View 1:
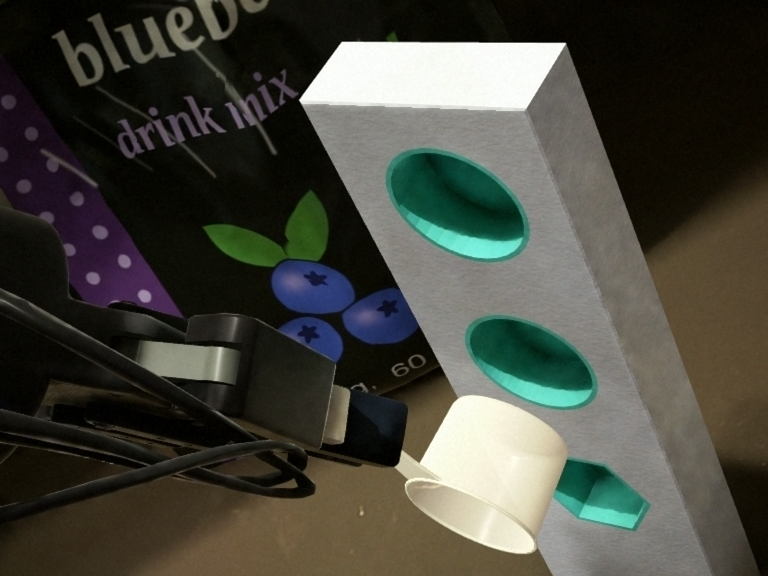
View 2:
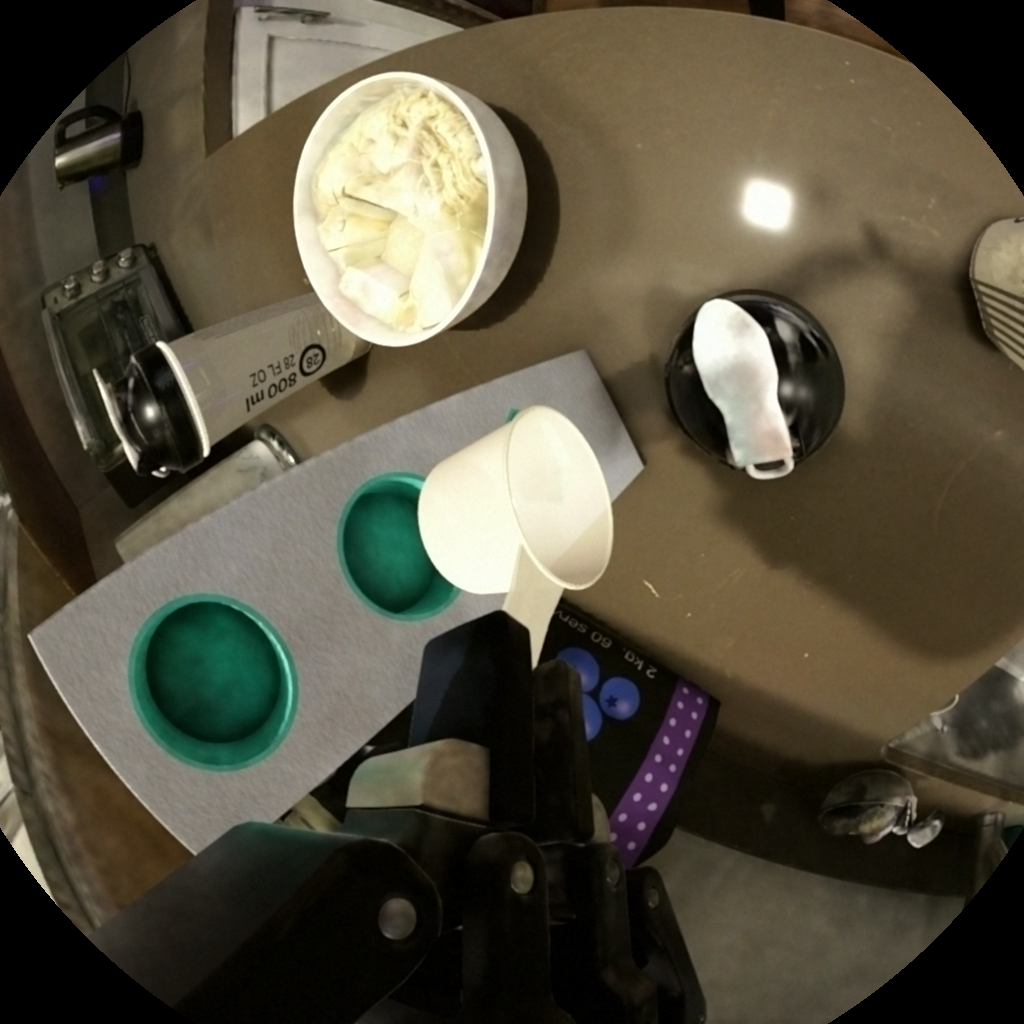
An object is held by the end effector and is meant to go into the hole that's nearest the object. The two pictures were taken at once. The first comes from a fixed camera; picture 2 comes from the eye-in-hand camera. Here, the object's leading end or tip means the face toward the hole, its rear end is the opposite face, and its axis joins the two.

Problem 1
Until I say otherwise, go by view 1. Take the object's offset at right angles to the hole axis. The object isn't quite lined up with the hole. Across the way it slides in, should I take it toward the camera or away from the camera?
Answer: toward

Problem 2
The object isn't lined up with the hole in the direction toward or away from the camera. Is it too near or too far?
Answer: Too far

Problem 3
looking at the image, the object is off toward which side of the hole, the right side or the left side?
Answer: the right side

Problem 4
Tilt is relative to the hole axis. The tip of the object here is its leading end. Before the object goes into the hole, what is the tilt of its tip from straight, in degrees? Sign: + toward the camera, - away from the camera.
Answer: +8°

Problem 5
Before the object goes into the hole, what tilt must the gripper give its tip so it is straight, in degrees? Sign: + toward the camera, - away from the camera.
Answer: -8°

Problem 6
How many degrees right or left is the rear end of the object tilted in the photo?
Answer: 3° right.

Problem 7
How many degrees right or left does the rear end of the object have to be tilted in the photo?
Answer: 3° left.
